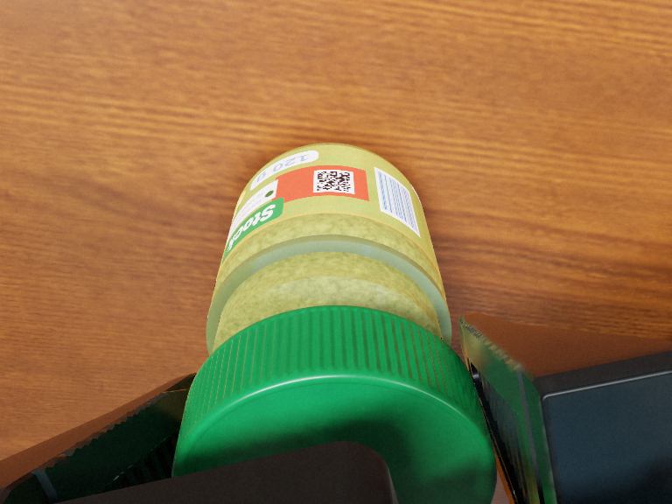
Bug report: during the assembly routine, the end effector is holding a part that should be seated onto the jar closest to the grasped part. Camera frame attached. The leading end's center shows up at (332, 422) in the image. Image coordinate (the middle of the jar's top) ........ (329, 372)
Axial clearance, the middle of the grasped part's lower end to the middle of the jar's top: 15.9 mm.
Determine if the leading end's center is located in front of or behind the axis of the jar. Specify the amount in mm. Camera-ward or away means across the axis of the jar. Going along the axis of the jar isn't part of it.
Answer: 0.0 mm

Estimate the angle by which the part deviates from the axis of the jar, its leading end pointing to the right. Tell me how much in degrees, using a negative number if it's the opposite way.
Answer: -1

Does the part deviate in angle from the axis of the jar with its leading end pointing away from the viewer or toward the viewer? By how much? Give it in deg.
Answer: Away, 3°

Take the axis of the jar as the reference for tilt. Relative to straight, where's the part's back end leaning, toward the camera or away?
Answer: It's leaning toward the camera.

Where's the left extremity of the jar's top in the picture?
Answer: (210, 375)

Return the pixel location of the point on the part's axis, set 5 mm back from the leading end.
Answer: (333, 439)

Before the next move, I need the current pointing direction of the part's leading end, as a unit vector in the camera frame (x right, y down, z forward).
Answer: [-0.03, -0.50, 0.86]

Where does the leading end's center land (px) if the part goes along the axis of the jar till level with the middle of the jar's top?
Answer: (331, 372)

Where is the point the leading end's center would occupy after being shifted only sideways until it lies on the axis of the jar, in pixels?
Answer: (329, 422)
